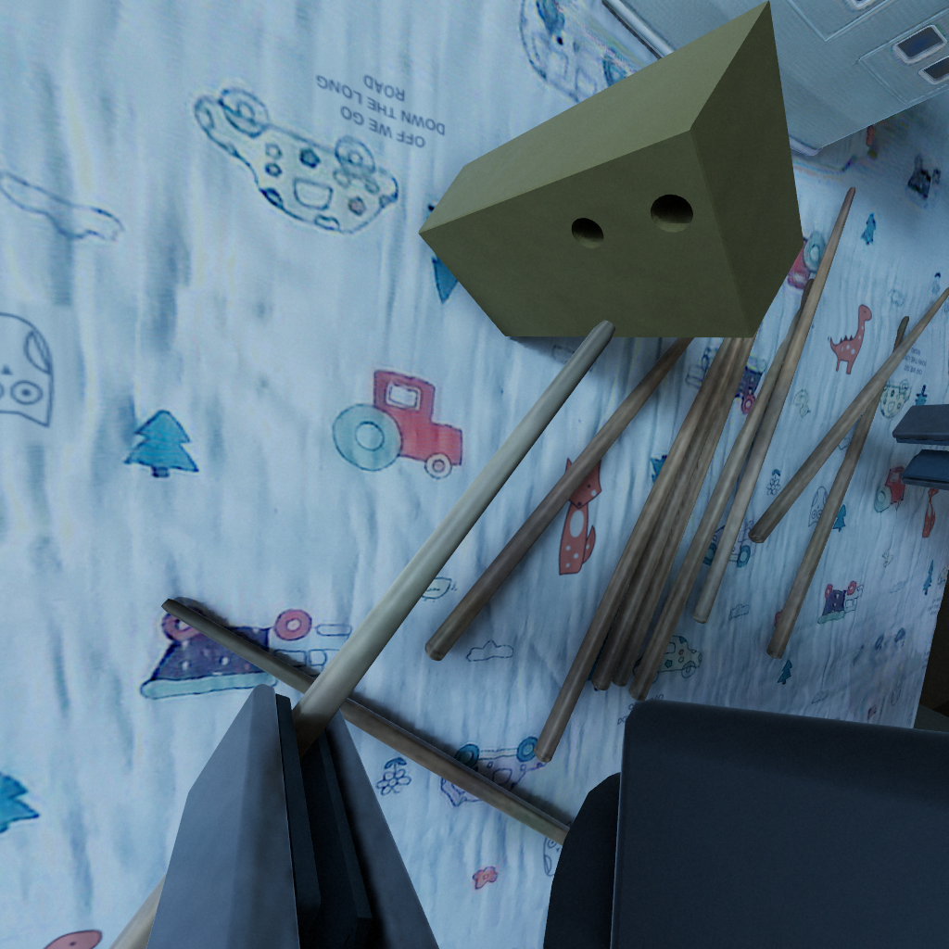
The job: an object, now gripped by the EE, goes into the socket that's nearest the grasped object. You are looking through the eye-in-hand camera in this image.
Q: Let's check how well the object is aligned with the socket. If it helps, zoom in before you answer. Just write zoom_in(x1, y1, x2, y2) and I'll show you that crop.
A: zoom_in(420, 90, 810, 480)
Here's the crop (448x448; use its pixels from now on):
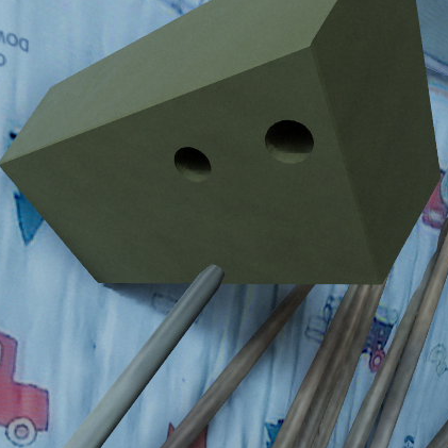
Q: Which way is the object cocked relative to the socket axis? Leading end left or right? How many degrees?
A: Right, 6°
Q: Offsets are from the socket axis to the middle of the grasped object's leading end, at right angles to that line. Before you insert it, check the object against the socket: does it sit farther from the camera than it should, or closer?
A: Closer
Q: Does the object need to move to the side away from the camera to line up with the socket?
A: Yes
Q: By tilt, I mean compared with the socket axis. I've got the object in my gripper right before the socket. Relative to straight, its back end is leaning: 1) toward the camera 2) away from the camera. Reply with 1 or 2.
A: 2
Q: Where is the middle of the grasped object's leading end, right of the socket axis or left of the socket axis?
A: Right
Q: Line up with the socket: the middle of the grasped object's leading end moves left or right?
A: Left
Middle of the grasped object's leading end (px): (217, 270)
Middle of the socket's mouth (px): (288, 142)
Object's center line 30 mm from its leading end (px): (95, 429)
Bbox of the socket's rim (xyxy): [264, 120, 313, 163]
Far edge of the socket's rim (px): (278, 160)
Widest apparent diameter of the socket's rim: 49 px
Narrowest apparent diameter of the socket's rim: 43 px
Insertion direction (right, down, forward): [0.52, -0.85, 0.12]
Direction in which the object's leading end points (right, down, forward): [0.60, -0.79, -0.07]
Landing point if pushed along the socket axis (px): (294, 141)
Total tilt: 12°
